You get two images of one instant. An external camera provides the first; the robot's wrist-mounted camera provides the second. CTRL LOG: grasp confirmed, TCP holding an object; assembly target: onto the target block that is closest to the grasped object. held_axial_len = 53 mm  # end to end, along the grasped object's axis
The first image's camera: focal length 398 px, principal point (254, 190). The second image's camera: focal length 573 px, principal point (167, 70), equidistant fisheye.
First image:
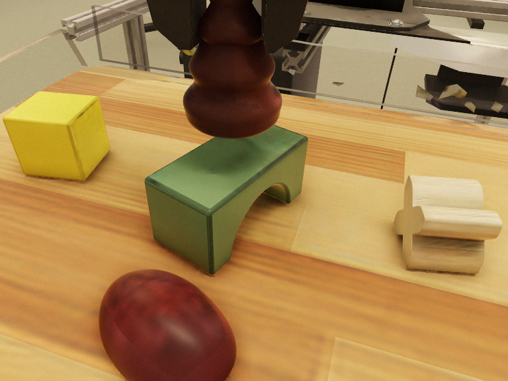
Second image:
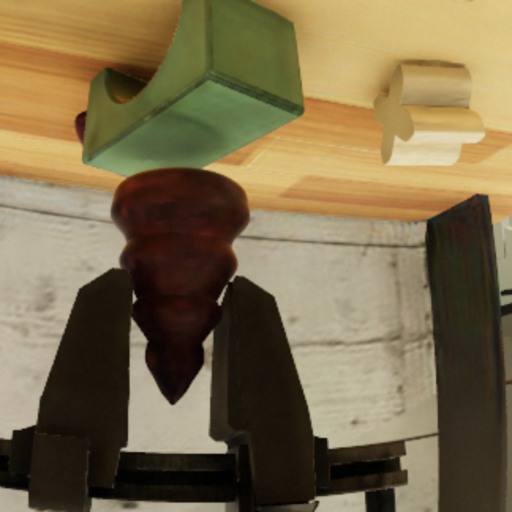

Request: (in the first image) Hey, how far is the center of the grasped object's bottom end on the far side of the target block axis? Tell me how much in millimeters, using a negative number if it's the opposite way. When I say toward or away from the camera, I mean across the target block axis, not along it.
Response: 2.2
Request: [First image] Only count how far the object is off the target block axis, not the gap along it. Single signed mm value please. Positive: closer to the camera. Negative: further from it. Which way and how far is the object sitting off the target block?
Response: -2.2
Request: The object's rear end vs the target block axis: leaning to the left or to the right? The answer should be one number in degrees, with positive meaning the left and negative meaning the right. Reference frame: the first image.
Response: 0.6
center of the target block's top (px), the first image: (233, 155)
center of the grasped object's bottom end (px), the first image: (233, 120)
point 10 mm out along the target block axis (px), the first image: (233, 130)
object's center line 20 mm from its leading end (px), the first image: (232, 64)
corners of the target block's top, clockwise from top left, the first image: (141, 177), (250, 114), (310, 136), (209, 213)
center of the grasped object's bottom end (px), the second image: (181, 186)
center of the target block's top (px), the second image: (183, 143)
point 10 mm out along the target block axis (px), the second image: (182, 179)
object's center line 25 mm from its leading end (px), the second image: (177, 286)
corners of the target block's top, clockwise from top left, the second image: (79, 164), (208, 74), (308, 115), (165, 189)
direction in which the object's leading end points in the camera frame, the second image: [0.04, -0.84, 0.53]
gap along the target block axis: 12.9 mm
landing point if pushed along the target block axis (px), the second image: (182, 139)
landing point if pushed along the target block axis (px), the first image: (233, 151)
